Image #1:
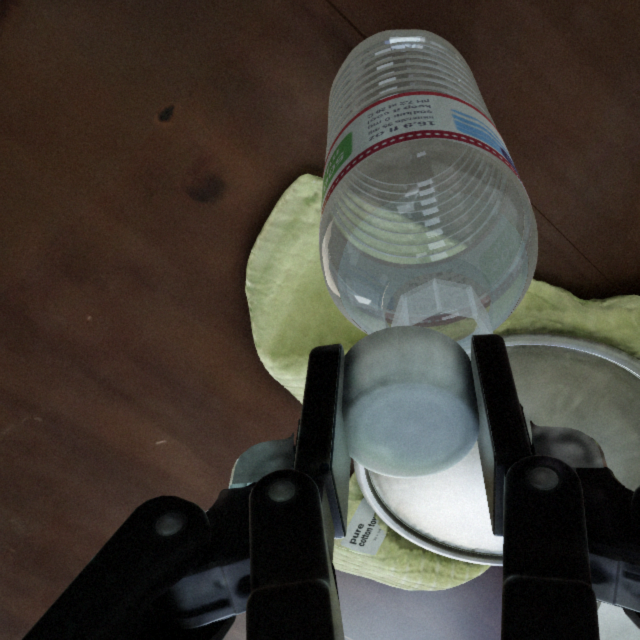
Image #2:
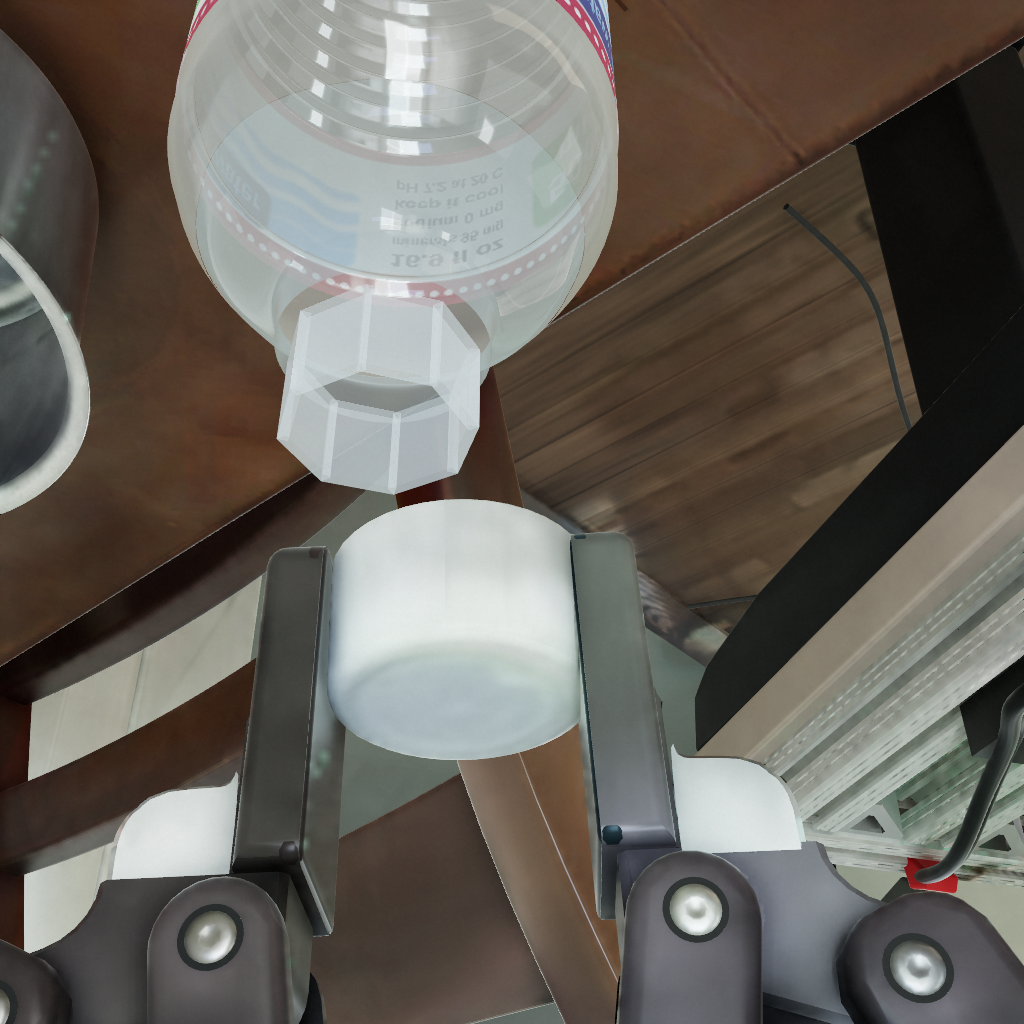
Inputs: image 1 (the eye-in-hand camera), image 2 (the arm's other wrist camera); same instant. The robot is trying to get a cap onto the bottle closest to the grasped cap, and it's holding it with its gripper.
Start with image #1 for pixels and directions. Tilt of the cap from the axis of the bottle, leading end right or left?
Right
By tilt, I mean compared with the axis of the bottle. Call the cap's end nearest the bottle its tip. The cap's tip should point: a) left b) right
a
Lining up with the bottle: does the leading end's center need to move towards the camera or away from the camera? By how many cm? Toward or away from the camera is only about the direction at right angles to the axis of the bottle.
Away, 0.61 cm
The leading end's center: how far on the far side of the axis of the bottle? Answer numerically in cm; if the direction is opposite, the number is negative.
-0.61
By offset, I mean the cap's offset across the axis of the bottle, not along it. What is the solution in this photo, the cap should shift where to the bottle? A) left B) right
B
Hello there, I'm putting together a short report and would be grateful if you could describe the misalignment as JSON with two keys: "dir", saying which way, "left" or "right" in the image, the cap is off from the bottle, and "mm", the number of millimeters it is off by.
{"dir": "left", "mm": 9.9}
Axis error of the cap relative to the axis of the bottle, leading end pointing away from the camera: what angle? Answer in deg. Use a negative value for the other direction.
-1
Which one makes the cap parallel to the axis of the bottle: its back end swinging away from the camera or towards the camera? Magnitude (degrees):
Towards, 1 degree
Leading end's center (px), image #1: (405, 379)
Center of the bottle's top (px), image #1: (444, 348)
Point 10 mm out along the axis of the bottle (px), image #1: (449, 374)
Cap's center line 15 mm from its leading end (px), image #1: (407, 426)
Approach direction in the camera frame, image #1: [0.03, -0.57, 0.82]
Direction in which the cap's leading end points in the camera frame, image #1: [0.06, -0.58, 0.81]
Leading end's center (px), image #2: (460, 576)
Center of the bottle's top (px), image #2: (376, 433)
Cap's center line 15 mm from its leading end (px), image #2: (462, 690)
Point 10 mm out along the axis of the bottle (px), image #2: (371, 499)
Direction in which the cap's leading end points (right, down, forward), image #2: [-0.03, -0.79, 0.61]
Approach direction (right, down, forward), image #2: [-0.01, -0.80, 0.59]
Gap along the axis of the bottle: 1.74 cm
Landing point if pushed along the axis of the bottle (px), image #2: (463, 460)
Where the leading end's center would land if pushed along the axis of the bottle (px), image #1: (401, 333)
